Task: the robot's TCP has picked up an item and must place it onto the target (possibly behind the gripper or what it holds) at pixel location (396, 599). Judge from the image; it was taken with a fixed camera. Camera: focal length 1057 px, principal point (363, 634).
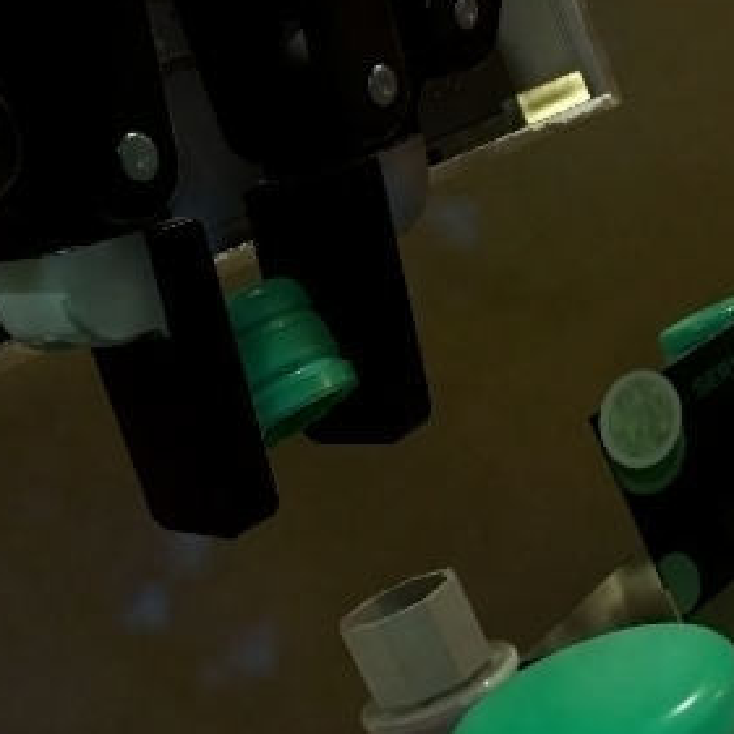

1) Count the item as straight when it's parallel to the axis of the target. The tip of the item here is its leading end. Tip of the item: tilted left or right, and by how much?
Right by 5°

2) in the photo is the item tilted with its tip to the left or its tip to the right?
right

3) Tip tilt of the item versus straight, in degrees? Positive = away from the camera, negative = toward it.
-8°

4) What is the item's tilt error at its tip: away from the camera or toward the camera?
The tip is off by 8° toward the camera.

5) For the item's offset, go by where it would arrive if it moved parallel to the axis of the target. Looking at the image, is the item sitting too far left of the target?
Yes

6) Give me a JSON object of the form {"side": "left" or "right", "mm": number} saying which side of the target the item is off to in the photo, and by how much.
{"side": "left", "mm": 4.2}

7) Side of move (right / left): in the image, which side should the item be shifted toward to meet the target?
Right

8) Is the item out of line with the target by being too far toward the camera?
Yes

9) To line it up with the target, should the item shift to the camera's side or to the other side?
the other side
